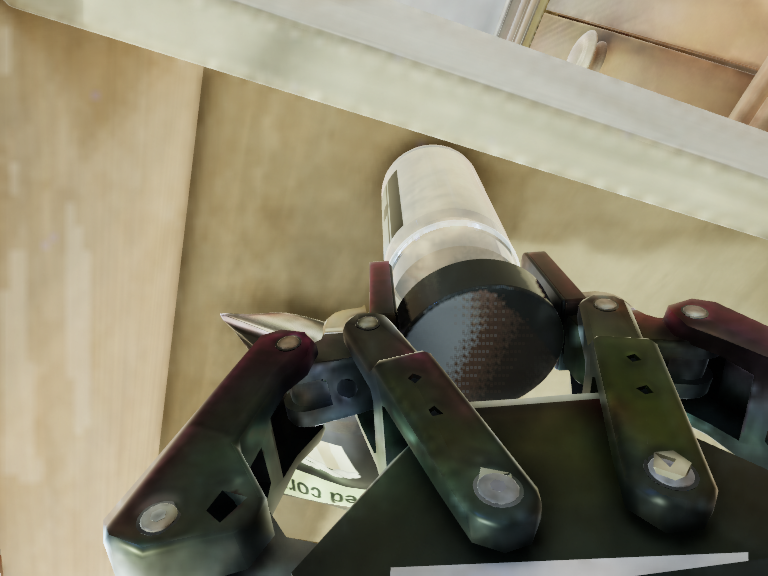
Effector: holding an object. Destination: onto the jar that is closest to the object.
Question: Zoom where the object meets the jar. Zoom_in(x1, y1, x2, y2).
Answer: zoom_in(330, 140, 600, 410)
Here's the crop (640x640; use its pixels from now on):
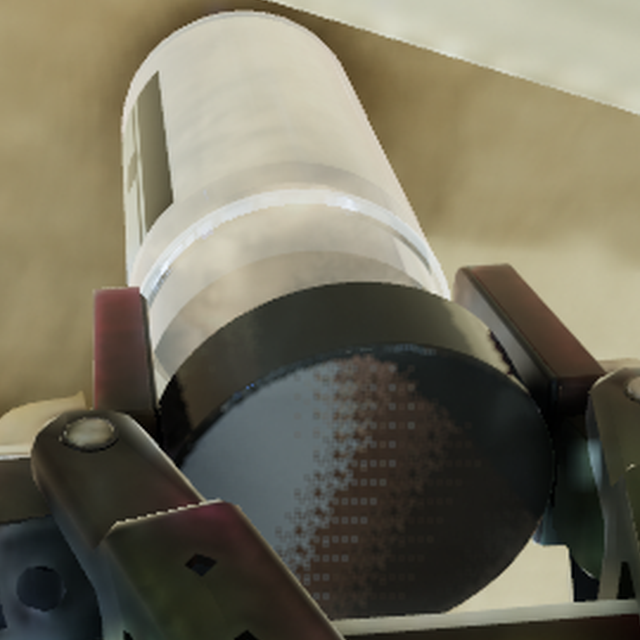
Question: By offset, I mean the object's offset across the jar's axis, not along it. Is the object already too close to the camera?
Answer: No
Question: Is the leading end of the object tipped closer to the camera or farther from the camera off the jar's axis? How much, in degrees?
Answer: 4.3° closer
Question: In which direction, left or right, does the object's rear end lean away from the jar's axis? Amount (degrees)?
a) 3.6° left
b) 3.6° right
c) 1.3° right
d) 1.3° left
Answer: b
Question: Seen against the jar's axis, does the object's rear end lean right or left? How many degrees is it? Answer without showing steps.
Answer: 3.6° right
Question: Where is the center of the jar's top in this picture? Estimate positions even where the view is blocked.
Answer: (304,392)
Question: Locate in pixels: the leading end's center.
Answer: (332,439)
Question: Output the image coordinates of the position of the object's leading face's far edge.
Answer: (361,565)
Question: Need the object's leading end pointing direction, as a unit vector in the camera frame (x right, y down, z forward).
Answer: [-0.09, -0.58, 0.81]
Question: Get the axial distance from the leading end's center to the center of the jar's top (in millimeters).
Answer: 8
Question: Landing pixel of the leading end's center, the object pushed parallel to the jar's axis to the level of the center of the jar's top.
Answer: (323,402)
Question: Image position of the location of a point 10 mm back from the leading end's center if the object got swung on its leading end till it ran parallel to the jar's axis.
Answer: (346,492)
